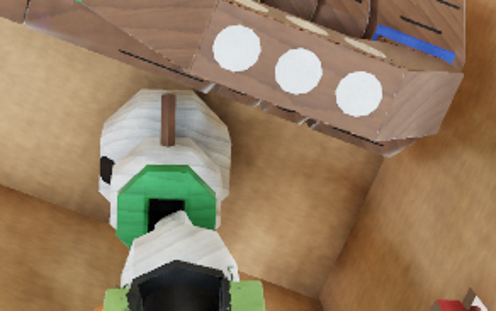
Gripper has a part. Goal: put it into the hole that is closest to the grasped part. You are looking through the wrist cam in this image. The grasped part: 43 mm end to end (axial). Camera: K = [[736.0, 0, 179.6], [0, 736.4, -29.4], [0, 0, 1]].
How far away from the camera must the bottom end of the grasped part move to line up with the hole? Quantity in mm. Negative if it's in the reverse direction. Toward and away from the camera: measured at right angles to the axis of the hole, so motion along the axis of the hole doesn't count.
0.8
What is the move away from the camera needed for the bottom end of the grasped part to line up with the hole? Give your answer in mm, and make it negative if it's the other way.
0.8
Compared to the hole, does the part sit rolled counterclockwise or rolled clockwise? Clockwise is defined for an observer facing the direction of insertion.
Counterclockwise
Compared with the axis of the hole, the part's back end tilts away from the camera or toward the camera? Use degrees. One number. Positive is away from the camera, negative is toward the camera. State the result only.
8.7
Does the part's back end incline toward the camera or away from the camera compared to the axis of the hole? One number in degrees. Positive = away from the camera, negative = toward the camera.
8.7
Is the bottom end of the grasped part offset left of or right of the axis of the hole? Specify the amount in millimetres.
Right, 2.5 mm
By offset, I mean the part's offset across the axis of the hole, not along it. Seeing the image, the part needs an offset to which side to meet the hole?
The left
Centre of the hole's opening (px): (166, 218)
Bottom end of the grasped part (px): (176, 222)
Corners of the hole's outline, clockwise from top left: (146, 198), (187, 199), (185, 237), (145, 237)
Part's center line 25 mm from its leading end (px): (180, 295)
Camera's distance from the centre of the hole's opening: 19.5 cm
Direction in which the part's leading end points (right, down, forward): [-0.04, -0.31, 0.95]
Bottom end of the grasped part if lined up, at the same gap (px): (166, 225)
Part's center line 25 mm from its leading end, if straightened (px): (179, 280)
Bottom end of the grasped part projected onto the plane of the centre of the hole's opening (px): (176, 214)
